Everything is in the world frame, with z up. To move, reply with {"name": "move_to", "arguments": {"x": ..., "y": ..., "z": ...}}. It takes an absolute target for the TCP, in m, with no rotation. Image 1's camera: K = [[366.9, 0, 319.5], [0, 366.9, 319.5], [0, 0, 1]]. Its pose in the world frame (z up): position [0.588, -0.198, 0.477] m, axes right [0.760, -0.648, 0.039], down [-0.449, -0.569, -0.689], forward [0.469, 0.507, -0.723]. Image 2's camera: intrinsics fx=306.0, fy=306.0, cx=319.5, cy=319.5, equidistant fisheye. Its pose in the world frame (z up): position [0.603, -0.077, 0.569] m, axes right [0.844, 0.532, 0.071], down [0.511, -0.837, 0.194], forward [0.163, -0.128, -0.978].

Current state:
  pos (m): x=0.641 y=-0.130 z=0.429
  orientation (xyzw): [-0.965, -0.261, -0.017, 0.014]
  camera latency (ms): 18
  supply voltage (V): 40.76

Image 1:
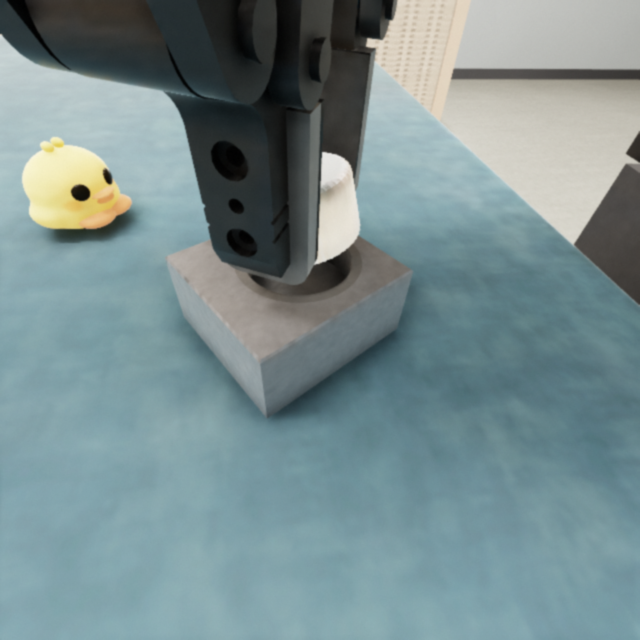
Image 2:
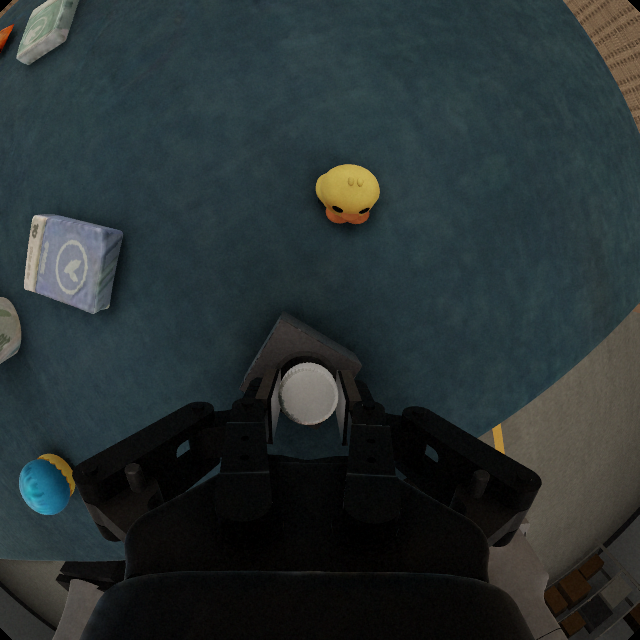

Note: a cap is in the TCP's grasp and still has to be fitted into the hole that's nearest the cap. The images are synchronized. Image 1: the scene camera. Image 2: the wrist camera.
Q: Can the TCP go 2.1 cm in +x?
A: {"name": "move_to", "arguments": {"x": 0.662, "y": -0.130, "z": 0.429}}

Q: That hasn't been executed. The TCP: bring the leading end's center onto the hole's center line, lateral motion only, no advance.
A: {"name": "move_to", "arguments": {"x": 0.639, "y": -0.129, "z": 0.429}}
